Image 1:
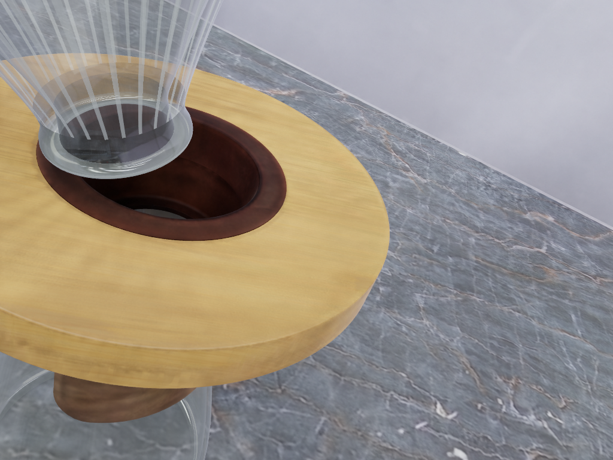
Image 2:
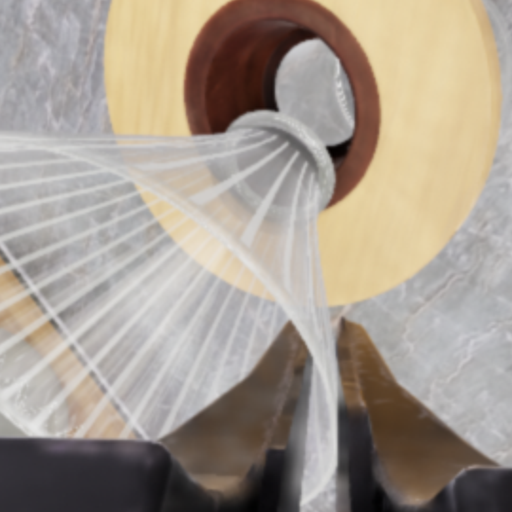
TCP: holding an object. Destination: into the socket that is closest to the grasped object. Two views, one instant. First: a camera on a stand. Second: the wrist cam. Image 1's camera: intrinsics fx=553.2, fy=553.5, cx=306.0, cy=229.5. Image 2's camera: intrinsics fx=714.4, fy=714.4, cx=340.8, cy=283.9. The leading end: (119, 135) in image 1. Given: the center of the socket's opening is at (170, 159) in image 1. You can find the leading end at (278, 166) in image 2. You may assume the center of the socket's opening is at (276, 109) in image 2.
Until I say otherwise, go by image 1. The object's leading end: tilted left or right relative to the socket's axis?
right
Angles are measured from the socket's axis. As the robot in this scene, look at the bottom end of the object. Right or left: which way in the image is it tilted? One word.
right
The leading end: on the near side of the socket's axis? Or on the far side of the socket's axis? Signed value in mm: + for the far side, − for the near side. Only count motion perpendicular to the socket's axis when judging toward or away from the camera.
-6.9
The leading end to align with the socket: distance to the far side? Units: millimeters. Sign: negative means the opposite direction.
6.9
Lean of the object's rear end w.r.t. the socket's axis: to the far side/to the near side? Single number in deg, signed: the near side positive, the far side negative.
4.7
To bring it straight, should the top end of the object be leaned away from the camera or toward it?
Lean it 4.7 degrees away from the camera.
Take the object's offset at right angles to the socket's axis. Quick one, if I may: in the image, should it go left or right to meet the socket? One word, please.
right
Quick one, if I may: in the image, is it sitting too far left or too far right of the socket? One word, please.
left
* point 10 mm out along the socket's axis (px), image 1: (176, 125)
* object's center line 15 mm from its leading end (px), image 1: (107, 76)
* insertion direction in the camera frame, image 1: [-0.29, 0.76, 0.58]
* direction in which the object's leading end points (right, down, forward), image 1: [-0.07, 0.72, 0.69]
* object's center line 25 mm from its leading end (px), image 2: (237, 214)
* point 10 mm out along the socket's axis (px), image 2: (258, 116)
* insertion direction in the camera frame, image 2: [0.40, -0.37, 0.84]
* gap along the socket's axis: 8.5 mm
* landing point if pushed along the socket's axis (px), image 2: (293, 159)
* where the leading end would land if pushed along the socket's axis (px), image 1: (115, 165)
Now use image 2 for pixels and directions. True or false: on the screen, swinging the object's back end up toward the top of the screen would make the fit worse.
False
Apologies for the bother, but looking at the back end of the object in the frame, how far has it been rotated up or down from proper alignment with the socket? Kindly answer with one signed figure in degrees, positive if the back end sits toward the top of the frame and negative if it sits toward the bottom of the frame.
-14.3°
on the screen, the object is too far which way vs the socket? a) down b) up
a
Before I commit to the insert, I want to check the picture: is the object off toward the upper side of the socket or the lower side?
It's off toward the lower side in the picture.
